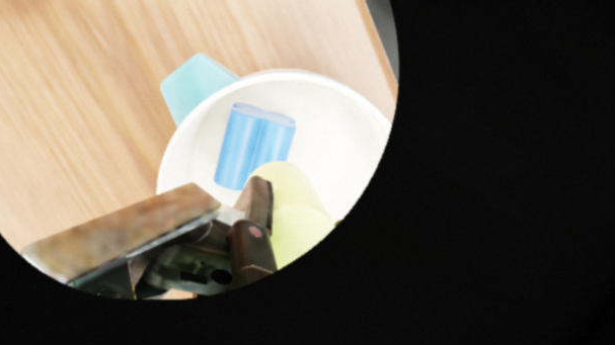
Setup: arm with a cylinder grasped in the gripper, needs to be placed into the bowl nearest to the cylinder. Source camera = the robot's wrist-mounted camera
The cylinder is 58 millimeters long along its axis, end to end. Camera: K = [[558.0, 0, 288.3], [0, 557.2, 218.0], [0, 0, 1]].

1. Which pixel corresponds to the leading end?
(278, 194)
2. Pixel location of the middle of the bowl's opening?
(285, 205)
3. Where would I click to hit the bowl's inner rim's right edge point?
(409, 203)
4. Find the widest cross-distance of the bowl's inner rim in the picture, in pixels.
247 px
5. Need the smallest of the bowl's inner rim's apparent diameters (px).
233 px
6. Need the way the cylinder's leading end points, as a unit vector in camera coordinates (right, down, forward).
[-0.11, -0.34, 0.93]
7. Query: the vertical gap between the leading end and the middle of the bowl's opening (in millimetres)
29 mm
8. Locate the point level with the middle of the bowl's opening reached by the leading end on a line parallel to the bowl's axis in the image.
(278, 175)
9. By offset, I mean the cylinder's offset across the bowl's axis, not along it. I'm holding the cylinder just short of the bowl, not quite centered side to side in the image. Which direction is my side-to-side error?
Leftward.
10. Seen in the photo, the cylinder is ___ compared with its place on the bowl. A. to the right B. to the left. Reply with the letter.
B
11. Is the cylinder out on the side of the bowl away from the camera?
No
